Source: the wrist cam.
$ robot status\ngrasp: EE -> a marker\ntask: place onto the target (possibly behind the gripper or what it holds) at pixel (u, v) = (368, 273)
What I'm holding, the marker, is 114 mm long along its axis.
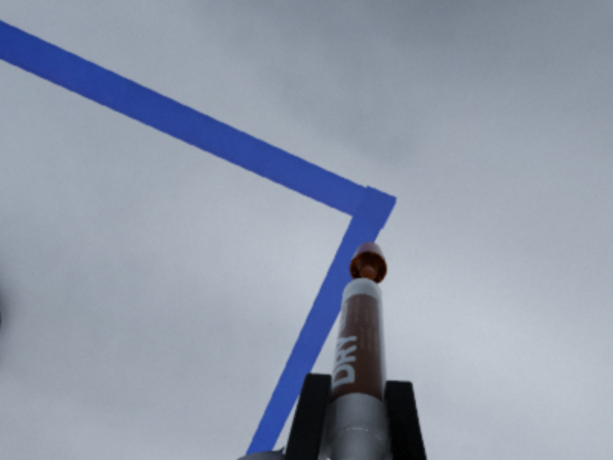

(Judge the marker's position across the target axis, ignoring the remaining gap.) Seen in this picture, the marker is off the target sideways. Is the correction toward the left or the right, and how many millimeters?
Toward the right, 1.9 mm
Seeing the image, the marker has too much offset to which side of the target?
The left
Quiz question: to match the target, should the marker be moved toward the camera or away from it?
Toward it
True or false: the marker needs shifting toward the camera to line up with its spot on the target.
True
